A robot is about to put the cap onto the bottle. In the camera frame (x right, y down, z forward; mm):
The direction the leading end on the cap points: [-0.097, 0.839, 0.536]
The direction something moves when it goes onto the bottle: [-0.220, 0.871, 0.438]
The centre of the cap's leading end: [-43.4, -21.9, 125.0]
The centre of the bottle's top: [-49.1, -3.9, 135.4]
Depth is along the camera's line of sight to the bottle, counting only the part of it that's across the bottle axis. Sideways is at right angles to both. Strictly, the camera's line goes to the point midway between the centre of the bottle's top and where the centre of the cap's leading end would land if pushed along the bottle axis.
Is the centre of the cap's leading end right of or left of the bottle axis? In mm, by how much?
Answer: right, 1 mm
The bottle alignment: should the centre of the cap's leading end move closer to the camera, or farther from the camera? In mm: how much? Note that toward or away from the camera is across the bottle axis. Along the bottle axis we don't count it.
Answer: farther, 1 mm
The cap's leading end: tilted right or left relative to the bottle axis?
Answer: right
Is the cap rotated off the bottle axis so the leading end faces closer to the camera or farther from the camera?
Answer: farther
